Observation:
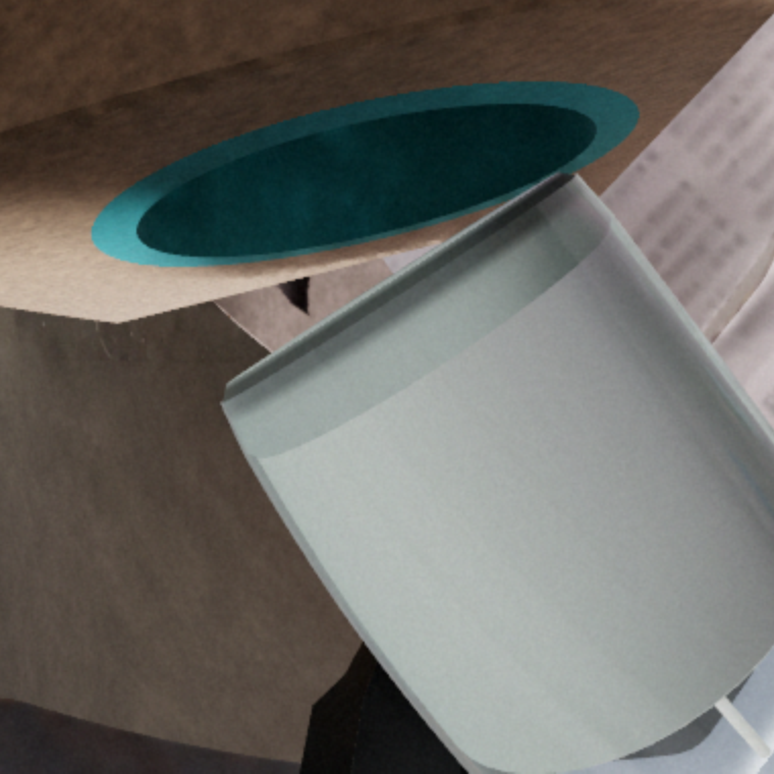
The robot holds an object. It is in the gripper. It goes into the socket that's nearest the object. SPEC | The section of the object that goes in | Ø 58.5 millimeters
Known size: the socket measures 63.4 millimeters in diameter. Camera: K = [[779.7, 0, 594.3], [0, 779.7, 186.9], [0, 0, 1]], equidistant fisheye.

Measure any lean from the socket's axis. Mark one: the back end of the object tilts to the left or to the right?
right
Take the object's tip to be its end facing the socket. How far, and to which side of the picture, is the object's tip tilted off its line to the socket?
18.5° to the left
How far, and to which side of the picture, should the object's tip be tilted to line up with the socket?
18.5° to the right
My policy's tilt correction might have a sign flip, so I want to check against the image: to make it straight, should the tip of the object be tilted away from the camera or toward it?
The tip should be tilted away from the camera.
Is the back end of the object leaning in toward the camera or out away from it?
away
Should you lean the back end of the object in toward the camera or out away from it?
toward
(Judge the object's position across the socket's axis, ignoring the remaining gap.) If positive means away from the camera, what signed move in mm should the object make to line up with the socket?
+6.2 mm
